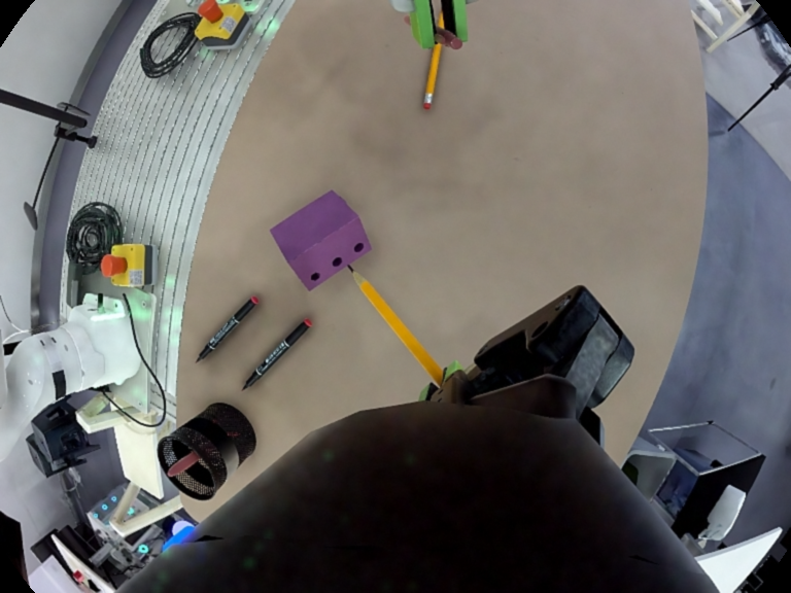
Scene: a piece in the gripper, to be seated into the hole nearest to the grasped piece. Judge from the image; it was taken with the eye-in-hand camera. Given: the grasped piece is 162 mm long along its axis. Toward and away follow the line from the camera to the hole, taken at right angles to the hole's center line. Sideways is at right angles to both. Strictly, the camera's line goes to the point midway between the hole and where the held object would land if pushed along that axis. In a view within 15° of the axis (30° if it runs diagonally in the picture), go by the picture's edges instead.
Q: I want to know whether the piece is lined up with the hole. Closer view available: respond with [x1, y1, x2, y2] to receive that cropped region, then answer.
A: [310, 190, 420, 300]
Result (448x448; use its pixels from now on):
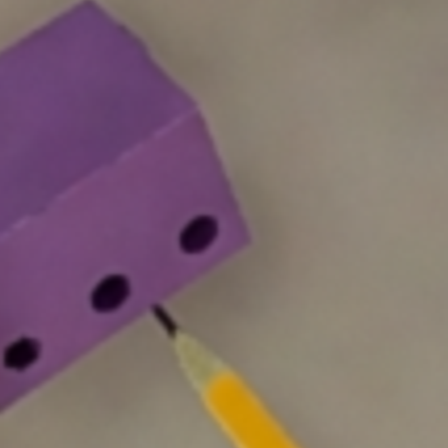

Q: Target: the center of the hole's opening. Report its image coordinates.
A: x=110, y=293

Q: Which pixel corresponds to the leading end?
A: x=154, y=306

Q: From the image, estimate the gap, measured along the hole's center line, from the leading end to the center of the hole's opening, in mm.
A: 11 mm

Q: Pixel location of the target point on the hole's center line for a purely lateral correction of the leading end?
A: x=137, y=327

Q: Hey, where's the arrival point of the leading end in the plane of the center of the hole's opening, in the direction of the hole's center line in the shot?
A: x=127, y=272

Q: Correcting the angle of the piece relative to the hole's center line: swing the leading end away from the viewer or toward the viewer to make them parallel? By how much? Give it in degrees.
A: Toward, 1.4 deg

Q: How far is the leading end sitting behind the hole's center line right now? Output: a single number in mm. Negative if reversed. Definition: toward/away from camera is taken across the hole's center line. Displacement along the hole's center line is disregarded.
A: -2

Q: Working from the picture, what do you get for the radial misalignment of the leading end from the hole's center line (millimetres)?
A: 5 mm
